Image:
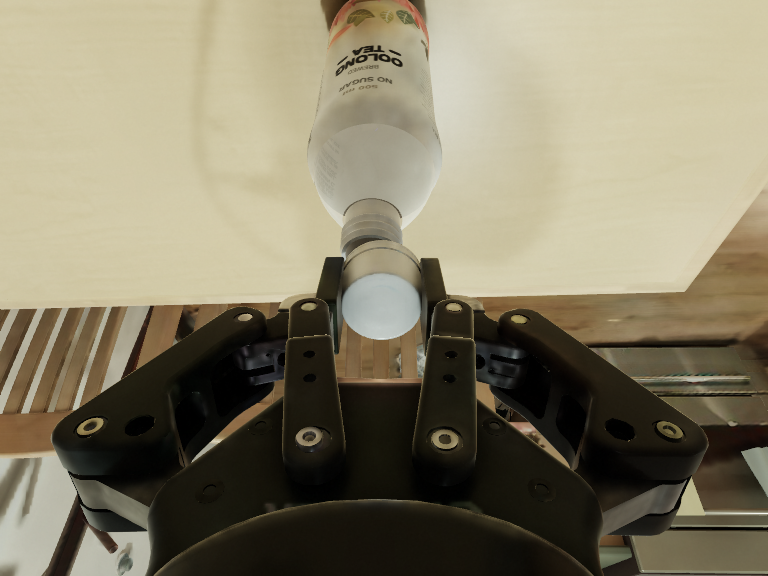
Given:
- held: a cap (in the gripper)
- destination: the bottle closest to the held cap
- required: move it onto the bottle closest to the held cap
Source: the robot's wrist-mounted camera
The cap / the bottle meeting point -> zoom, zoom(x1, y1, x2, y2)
zoom(310, 180, 470, 340)
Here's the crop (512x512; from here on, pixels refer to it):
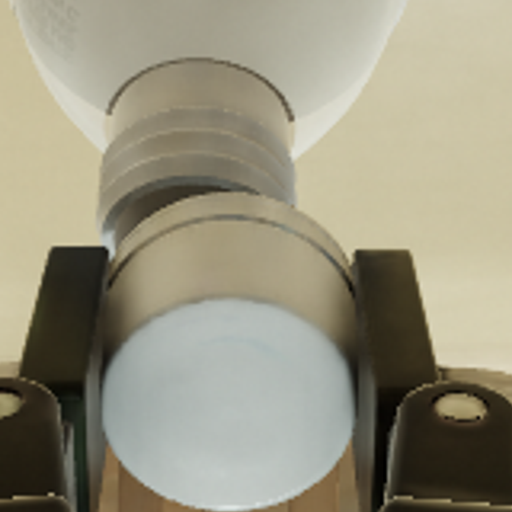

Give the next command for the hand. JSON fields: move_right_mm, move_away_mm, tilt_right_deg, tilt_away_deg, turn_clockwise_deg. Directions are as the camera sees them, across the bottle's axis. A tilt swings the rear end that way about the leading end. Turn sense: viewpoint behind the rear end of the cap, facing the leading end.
{"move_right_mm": -4.7, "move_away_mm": 0.7, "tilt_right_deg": 0, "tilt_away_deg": 21, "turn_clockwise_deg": 0}

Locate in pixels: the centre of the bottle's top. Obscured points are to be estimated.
x=195, y=242

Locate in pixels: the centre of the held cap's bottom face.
x=230, y=309

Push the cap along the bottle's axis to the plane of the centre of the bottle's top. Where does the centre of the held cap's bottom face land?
x=231, y=240

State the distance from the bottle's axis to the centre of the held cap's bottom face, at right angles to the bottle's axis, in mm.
4.7 mm
